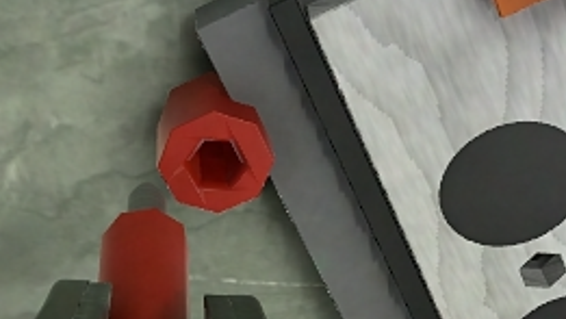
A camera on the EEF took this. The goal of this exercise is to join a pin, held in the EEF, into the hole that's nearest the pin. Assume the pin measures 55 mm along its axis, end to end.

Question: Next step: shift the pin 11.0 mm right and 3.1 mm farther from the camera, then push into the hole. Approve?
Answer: Not yet. Swing the pin's tail end 4° closer to the camera, pivoting on its leading end. Then make that move, and push it straight in.

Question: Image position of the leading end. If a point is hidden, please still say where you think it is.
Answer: [147, 191]

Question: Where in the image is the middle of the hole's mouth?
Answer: [215, 164]

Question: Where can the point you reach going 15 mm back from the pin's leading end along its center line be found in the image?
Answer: [145, 250]

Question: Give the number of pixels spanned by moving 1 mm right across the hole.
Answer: 6.1

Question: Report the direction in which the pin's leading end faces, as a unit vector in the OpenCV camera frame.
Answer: [0.03, -0.67, 0.74]

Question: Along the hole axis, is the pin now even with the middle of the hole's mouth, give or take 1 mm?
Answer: No

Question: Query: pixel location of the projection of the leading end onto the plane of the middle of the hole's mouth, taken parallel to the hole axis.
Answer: [148, 149]

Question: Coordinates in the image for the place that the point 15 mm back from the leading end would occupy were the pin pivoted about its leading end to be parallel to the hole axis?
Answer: [145, 244]

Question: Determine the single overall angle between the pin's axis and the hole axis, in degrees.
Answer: 4
